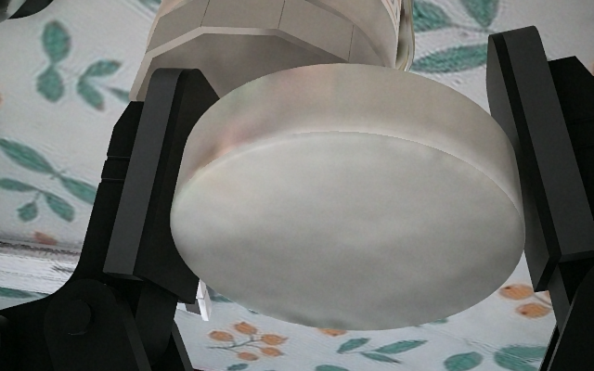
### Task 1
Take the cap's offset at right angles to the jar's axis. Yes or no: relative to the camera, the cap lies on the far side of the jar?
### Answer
No
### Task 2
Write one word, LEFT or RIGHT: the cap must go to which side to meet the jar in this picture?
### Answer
LEFT
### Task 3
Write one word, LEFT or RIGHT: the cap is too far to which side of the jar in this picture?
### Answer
RIGHT
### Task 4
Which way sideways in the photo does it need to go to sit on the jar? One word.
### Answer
left
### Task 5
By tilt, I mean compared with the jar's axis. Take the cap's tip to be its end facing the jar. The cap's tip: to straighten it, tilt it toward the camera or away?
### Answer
Toward, by 3°.
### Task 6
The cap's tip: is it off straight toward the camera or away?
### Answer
Away, by 3°.
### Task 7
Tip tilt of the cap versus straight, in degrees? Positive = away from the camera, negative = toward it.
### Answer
+3°
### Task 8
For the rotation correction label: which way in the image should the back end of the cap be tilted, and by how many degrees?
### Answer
Left, 3°
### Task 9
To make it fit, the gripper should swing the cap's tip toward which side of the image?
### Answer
Right
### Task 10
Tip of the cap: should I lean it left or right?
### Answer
Right.
